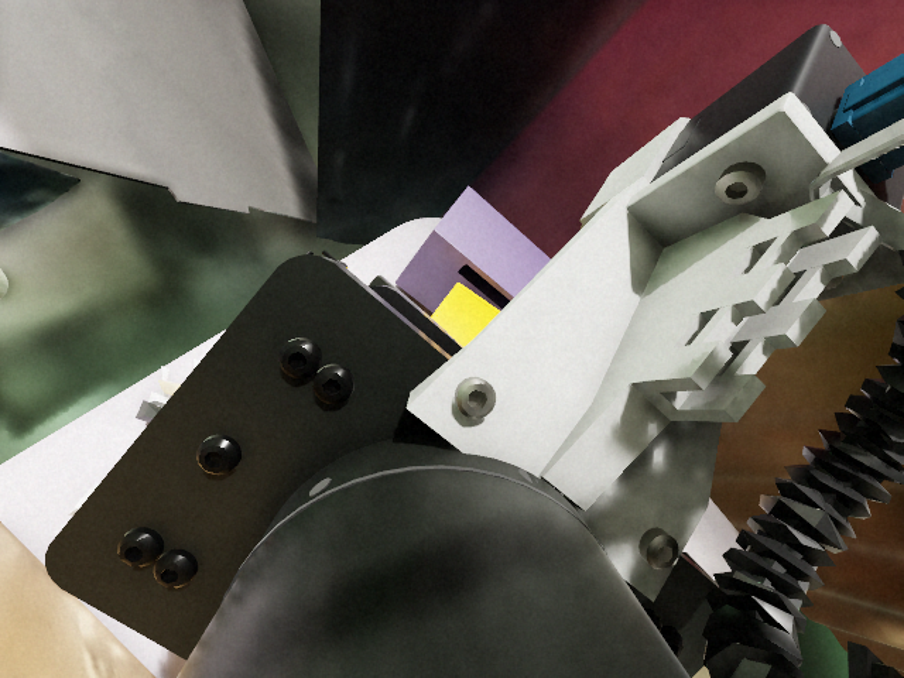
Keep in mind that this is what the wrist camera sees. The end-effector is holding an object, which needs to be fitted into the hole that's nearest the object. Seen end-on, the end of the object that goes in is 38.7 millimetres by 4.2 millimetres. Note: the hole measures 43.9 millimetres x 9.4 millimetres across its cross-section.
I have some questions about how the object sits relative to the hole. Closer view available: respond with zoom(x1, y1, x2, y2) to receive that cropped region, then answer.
zoom(410, 260, 560, 410)
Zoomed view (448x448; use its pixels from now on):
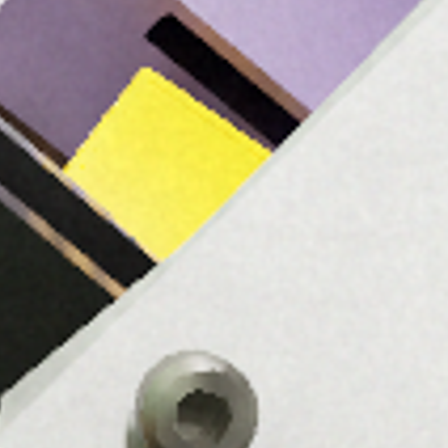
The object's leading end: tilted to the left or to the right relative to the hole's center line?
right
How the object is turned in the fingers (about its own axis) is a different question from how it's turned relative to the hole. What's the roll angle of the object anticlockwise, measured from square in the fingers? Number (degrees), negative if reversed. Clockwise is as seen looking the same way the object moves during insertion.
12
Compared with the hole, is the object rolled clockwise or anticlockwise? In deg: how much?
anticlockwise, 12 degrees
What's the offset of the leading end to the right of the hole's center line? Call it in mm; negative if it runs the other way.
-0.1
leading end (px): (233,131)
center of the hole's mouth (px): (250,103)
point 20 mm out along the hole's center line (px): (204,184)
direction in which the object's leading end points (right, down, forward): [0.50, -0.71, 0.50]
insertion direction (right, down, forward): [0.45, -0.74, 0.51]
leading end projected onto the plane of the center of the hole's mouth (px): (249,103)
